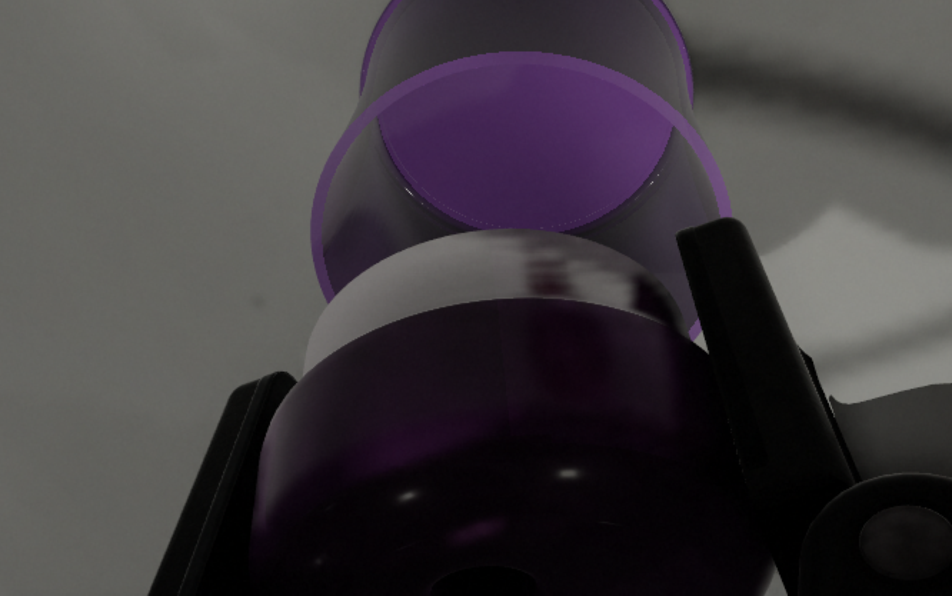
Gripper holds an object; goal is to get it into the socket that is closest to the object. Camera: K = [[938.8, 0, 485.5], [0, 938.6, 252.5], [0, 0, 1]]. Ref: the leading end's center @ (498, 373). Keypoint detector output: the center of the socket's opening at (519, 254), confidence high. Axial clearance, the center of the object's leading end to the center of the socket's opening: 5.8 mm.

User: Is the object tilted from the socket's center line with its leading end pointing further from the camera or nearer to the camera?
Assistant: Nearer
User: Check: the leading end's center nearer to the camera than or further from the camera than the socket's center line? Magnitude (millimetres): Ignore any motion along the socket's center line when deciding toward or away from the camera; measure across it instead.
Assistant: 11.2 mm further
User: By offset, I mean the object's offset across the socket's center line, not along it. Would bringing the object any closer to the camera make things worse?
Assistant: No
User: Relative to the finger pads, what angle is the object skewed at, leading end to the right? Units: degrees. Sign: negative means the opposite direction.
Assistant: 0
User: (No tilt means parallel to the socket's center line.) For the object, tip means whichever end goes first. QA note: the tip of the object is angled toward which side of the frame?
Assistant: Left
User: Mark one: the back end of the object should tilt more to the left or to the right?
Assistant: left
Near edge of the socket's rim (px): (530, 63)
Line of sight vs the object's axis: 49°
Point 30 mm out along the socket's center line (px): (511, 458)
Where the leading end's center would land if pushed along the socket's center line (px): (500, 340)
